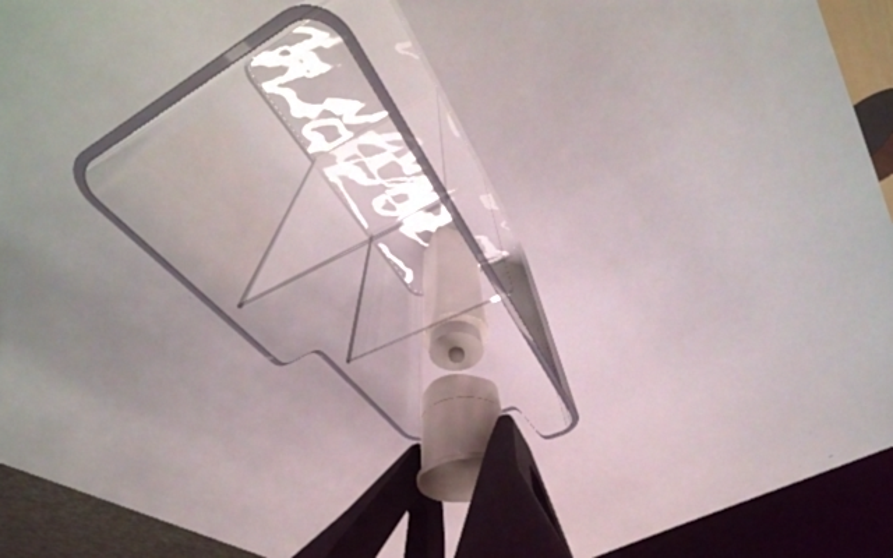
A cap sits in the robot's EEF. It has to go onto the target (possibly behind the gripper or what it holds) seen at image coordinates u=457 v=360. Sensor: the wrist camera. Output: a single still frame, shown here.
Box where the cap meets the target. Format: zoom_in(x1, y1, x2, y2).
zoom_in(350, 280, 560, 490)
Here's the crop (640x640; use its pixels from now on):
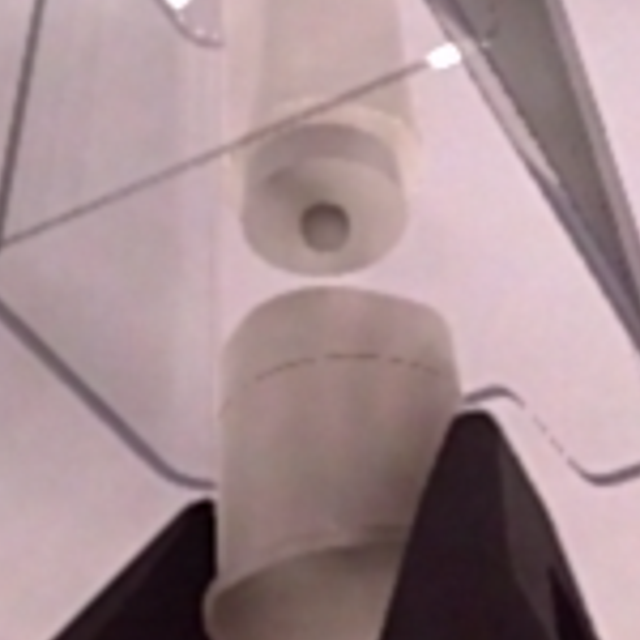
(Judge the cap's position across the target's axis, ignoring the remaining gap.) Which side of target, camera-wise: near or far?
Near.
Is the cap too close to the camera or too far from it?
Too close
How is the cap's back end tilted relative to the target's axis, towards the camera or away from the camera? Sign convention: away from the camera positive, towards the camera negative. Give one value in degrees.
6
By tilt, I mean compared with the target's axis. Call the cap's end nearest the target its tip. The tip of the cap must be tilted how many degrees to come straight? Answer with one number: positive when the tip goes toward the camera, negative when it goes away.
-6°
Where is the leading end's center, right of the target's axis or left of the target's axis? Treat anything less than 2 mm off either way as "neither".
neither
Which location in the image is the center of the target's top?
(326, 244)
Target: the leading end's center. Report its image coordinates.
(333, 356)
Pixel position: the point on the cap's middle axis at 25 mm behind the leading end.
(357, 603)
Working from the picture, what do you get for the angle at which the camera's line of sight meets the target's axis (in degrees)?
47°
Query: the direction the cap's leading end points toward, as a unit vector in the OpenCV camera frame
[-0.06, -0.67, 0.74]
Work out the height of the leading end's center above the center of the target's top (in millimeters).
17.8 mm
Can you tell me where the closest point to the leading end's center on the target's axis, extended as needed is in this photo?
(337, 373)
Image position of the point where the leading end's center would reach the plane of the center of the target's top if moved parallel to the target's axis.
(323, 227)
